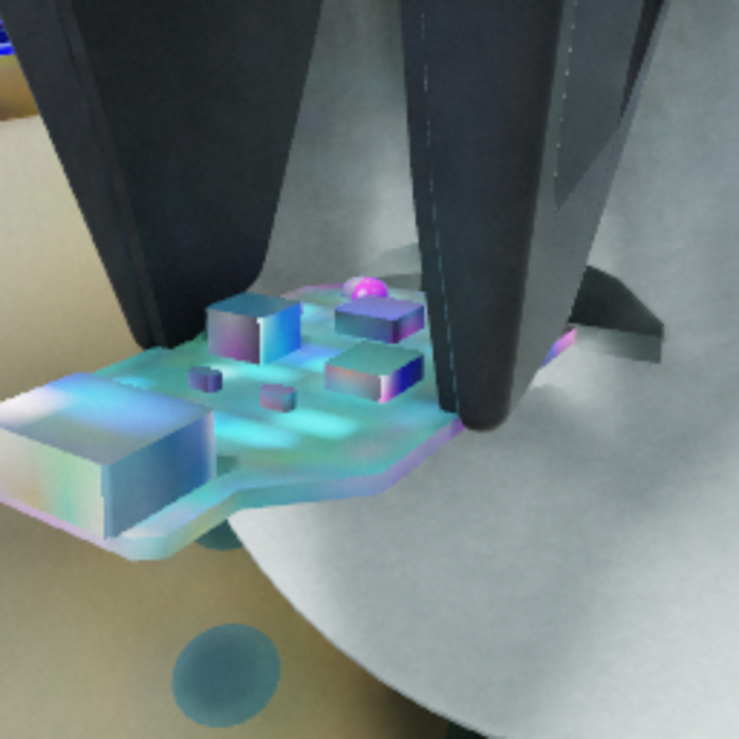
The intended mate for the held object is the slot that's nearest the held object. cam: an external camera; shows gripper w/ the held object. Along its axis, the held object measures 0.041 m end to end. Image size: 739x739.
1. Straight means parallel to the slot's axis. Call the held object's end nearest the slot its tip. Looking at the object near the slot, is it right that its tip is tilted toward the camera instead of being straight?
Yes
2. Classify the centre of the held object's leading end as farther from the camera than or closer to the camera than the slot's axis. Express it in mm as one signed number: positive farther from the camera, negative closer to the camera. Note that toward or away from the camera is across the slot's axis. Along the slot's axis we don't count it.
0.4
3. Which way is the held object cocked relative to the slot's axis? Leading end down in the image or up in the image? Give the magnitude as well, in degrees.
Up, 9.4 degrees
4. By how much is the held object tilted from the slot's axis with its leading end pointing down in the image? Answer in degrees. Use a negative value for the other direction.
-9.4
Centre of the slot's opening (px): (488, 288)
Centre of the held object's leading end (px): (445, 296)
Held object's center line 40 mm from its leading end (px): (48, 504)
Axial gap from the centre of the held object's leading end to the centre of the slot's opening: 7.2 mm
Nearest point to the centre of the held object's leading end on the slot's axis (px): (449, 294)
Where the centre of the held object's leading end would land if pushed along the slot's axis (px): (484, 290)
